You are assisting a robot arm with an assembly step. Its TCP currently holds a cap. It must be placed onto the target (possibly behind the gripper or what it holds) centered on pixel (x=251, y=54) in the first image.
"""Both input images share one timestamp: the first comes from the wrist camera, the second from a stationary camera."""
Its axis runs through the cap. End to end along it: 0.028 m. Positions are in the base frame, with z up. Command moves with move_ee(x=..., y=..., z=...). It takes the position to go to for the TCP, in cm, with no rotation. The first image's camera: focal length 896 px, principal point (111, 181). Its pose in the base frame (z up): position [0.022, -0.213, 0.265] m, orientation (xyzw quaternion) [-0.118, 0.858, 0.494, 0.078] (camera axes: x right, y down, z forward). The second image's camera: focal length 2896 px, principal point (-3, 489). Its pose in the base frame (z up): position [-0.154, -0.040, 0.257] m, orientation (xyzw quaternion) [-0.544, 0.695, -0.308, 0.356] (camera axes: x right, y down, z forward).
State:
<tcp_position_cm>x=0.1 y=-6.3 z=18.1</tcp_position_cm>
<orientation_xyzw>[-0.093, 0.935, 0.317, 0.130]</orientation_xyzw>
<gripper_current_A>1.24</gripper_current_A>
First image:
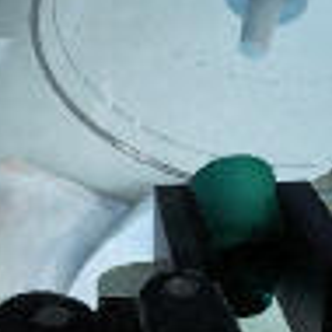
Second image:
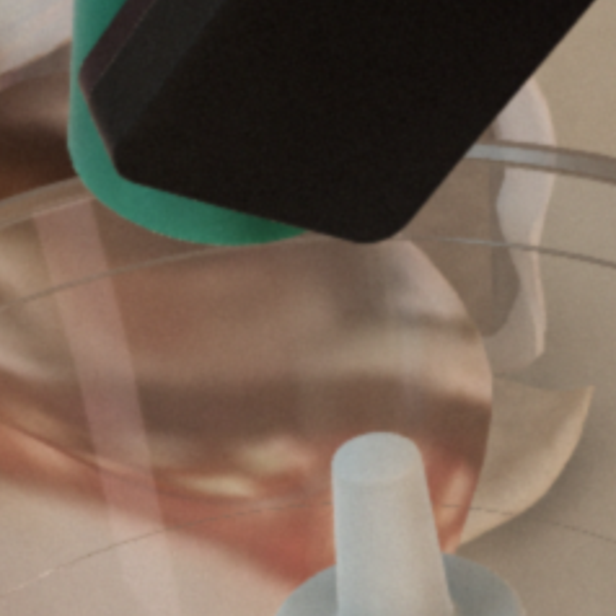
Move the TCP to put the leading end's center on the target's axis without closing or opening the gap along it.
move_ee(x=0.3, y=-7.1, z=18.1)

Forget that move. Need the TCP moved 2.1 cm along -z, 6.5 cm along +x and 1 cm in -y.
move_ee(x=6.6, y=-7.3, z=16.0)
